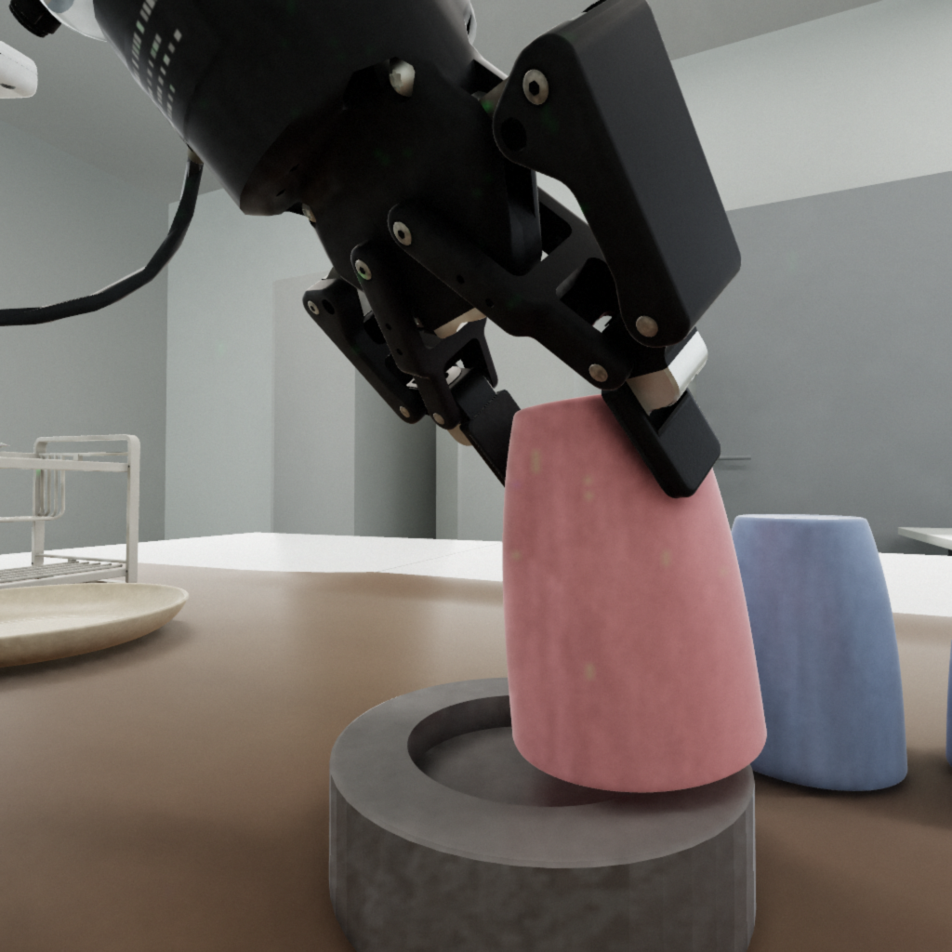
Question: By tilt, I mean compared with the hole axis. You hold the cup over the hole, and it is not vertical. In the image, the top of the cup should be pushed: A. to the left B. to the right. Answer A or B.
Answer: B
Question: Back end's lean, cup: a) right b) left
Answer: b
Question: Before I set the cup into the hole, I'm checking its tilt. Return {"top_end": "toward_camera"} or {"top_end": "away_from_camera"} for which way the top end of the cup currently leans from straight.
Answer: {"top_end": "toward_camera"}
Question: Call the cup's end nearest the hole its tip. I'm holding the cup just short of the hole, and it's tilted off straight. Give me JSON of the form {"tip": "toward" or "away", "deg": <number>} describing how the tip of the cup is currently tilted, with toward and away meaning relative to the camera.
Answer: {"tip": "away", "deg": 3.7}
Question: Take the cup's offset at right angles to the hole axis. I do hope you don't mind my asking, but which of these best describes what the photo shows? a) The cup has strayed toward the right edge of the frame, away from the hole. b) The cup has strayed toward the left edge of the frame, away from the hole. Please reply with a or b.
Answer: a
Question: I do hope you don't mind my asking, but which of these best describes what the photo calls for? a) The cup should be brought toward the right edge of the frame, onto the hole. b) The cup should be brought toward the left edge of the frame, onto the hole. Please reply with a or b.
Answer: b
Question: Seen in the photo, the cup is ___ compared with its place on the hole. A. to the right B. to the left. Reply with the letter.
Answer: A
